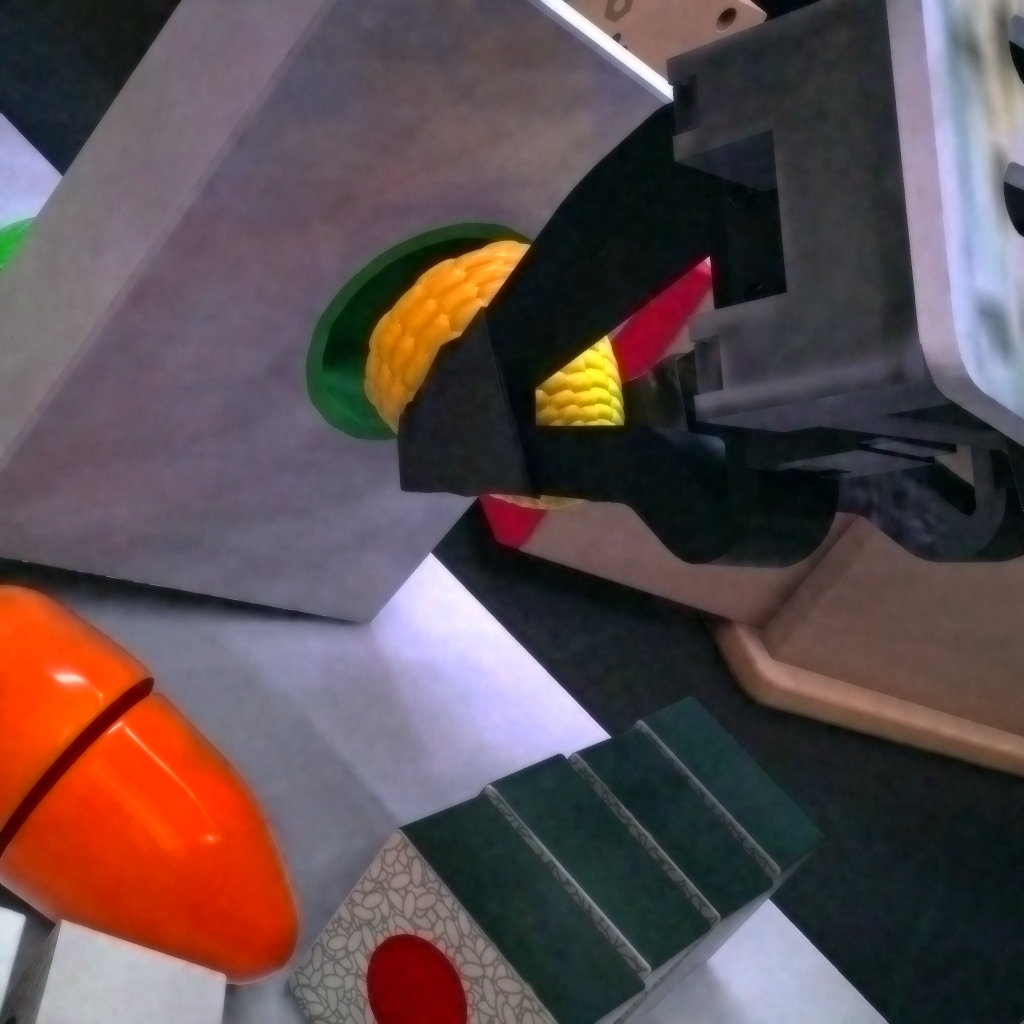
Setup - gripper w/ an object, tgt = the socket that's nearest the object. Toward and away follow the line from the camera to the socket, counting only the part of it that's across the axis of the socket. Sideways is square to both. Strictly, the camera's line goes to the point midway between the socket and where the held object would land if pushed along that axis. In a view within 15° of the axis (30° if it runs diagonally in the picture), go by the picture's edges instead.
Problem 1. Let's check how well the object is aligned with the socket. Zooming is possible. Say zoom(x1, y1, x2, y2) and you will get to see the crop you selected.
zoom(210, 170, 620, 580)
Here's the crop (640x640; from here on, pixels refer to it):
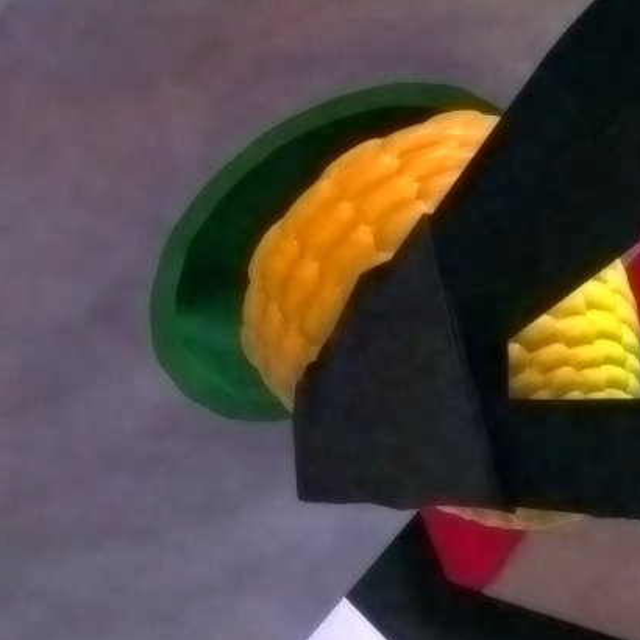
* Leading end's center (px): x=405, y=259
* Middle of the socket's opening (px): x=346, y=256
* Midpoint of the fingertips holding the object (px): x=432, y=427
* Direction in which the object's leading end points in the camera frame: [-0.51, -0.68, 0.53]
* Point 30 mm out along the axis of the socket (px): x=482, y=432
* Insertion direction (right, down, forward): [-0.50, -0.67, 0.54]
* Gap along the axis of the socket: 7.3 mm
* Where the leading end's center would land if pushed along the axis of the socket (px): x=373, y=218
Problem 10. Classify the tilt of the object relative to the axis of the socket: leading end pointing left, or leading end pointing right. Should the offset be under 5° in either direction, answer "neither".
neither
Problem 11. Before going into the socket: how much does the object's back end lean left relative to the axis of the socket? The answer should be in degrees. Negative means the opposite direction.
0
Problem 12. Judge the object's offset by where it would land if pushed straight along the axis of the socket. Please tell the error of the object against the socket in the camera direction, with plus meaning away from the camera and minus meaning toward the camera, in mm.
-2.3 mm
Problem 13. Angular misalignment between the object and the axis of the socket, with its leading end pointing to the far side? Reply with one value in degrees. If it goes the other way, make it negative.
-1
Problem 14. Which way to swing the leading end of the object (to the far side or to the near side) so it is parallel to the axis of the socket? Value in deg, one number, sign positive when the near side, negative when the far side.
-1
